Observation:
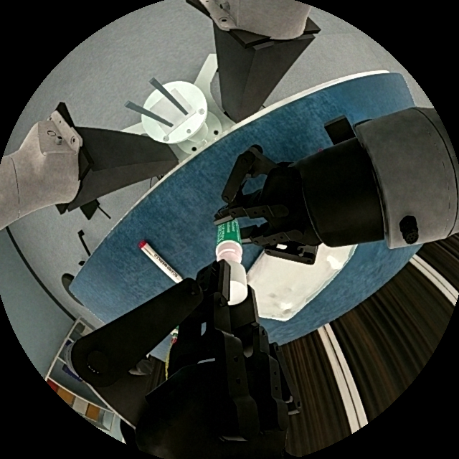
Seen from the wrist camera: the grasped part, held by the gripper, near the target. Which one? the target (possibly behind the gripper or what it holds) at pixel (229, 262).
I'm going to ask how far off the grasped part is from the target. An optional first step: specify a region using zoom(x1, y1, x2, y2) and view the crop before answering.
zoom(190, 210, 290, 310)
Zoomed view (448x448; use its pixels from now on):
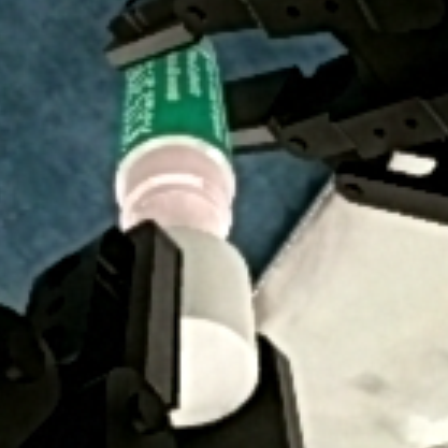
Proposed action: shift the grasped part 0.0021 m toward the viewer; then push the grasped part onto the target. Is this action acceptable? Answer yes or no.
Yes. It's already straight, so go ahead.
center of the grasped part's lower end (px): [177, 284]
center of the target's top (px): [176, 233]
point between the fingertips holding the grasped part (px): [176, 340]
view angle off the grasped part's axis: 39°
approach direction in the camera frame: [-0.01, -0.42, 0.91]
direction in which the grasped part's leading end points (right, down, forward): [0.00, -0.40, 0.92]
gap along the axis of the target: 0.0132 m
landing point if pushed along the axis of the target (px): [176, 241]
